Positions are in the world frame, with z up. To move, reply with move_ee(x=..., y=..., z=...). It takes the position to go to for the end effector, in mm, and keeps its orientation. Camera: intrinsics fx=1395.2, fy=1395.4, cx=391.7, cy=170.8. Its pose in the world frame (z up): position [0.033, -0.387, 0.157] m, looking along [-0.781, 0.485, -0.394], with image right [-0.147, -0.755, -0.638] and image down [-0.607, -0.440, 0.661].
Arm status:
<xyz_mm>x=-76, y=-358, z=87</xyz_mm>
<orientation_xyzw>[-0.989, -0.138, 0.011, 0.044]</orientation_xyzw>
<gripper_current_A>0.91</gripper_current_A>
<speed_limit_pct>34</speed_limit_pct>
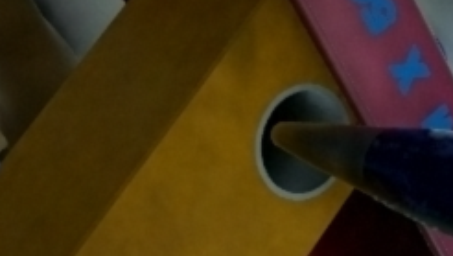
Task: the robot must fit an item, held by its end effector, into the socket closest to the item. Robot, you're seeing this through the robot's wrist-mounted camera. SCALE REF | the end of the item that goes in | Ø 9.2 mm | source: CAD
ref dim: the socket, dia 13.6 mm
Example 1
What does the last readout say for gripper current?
0.91 A

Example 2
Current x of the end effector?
-76 mm

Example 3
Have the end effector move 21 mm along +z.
move_ee(x=-76, y=-358, z=108)

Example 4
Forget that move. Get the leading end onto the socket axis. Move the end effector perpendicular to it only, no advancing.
move_ee(x=-83, y=-361, z=82)
